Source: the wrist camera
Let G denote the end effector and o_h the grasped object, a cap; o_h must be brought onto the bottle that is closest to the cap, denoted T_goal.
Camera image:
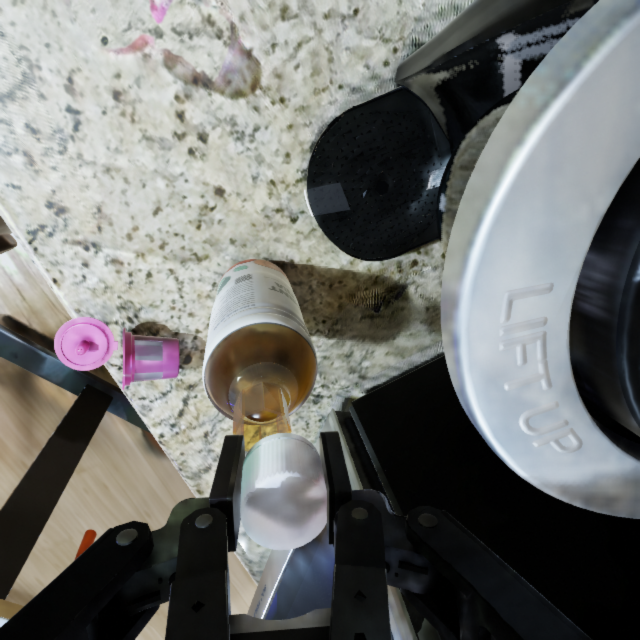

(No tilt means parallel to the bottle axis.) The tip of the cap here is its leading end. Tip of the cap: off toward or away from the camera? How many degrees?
Away, 7°
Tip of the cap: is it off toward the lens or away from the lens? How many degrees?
Away from the lens, 7°
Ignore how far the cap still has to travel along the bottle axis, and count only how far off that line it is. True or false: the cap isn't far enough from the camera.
True
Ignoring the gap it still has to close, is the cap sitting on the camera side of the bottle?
Yes
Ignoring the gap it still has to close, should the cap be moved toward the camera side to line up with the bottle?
No
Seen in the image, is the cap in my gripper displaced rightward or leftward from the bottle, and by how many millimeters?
Rightward, 6.4 mm
